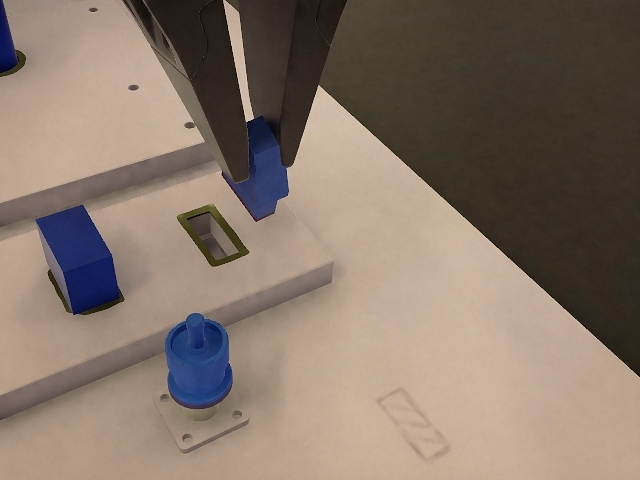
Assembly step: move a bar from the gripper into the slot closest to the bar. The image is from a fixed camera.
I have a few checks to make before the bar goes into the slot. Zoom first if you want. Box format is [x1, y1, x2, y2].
[120, 40, 400, 320]
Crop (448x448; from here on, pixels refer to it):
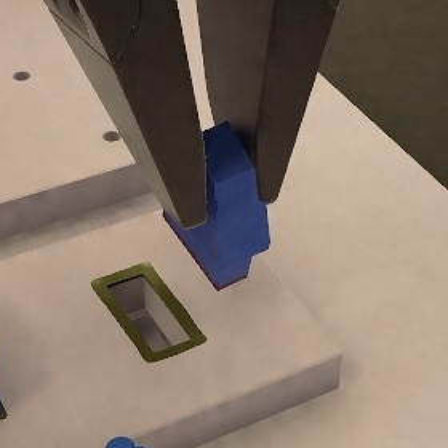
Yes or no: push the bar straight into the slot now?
No. Tilt the bar's tail end 6 degrees left and 16 degrees away from the camera, pivoting on its bottom. Roll it 6 degrees clockwise, as seen from its tail end. Move the bar 10.1 mm left and 6.9 mm toward the camera. Then guide it straight in.
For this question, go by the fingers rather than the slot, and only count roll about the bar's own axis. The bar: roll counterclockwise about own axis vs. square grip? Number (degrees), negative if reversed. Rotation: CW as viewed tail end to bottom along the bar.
8
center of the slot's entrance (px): (148, 311)
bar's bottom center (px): (204, 246)
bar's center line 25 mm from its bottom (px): (220, 157)
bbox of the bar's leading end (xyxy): [161, 201, 247, 292]
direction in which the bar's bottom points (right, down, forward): [-0.18, 0.50, 0.84]
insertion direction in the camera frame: [-0.06, 0.73, 0.68]
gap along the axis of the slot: 8.8 mm
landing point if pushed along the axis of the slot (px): (204, 284)
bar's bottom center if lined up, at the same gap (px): (146, 273)
